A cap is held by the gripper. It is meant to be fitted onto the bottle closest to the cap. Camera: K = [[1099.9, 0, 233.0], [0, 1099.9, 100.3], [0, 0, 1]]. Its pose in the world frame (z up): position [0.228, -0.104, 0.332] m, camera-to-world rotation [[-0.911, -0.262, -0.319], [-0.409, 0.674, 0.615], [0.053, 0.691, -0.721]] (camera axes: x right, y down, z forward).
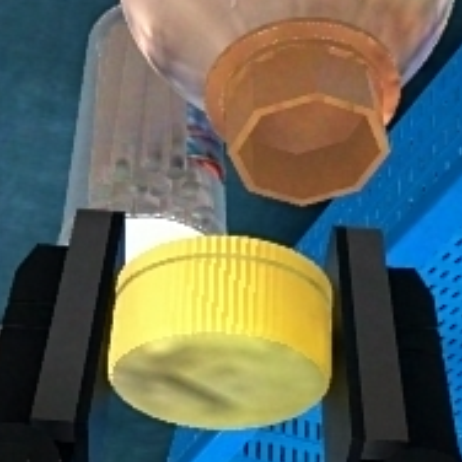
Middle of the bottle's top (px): (309, 152)
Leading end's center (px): (224, 293)
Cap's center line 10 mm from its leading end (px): (221, 358)
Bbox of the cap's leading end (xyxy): [115, 234, 332, 344]
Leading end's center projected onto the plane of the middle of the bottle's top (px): (217, 173)
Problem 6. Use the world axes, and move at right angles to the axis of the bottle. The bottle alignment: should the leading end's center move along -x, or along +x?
-x
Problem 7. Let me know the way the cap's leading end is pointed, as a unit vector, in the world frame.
[-0.03, -0.13, -0.99]
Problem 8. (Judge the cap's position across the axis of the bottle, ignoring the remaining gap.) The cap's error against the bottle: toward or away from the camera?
Away
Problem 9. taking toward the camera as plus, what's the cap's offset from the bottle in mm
-3 mm
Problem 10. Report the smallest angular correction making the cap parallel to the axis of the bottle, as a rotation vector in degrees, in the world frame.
[8, -2, 0]
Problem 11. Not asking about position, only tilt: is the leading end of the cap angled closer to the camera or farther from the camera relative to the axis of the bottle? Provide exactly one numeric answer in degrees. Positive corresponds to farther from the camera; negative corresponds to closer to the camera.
-6
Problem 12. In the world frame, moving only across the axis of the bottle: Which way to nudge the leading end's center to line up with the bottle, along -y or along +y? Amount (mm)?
9 mm -y
